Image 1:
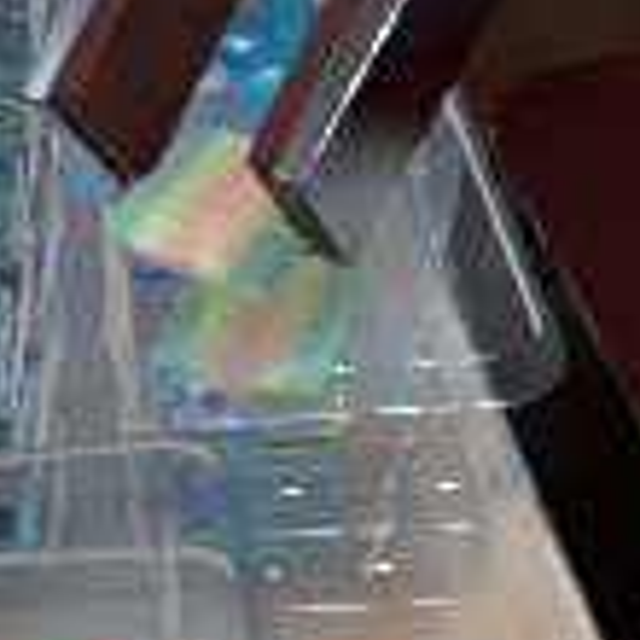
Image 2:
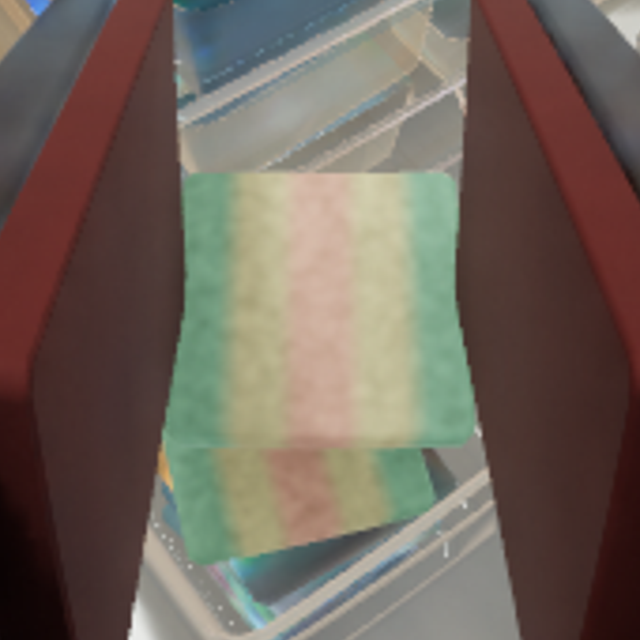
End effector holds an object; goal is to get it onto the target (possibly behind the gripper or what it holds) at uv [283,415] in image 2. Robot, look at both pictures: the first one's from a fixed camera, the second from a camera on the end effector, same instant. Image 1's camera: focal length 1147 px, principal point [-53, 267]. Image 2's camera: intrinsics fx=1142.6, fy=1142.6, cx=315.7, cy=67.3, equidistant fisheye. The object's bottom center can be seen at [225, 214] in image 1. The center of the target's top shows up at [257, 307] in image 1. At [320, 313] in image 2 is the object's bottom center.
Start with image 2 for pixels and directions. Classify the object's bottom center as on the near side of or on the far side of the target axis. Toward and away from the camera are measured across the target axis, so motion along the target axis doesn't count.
Far side
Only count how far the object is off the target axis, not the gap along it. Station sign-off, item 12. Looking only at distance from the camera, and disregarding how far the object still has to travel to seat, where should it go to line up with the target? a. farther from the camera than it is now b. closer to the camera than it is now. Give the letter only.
b
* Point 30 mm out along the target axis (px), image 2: [274, 234]
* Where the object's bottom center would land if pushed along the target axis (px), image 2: [318, 397]
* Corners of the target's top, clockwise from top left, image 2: [139, 329], [369, 280], [440, 504], [187, 563]
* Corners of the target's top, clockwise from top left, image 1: [200, 234], [363, 262], [323, 392], [148, 354]
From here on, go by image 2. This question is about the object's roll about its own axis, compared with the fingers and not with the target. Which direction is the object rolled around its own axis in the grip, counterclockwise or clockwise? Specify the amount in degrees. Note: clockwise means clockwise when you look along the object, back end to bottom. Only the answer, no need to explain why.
0°
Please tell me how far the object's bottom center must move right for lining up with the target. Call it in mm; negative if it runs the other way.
-3
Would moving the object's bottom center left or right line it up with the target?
Left
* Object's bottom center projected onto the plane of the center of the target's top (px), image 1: [228, 307]
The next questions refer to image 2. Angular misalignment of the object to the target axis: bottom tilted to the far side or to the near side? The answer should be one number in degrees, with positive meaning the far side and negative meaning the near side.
0
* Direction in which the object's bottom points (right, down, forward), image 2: [-0.01, 0.63, 0.77]
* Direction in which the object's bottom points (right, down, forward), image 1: [0.20, 0.70, 0.69]
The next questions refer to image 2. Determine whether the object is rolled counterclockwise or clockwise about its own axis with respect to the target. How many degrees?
Clockwise, 14°
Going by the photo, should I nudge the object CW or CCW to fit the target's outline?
Nudge it 14° CCW.
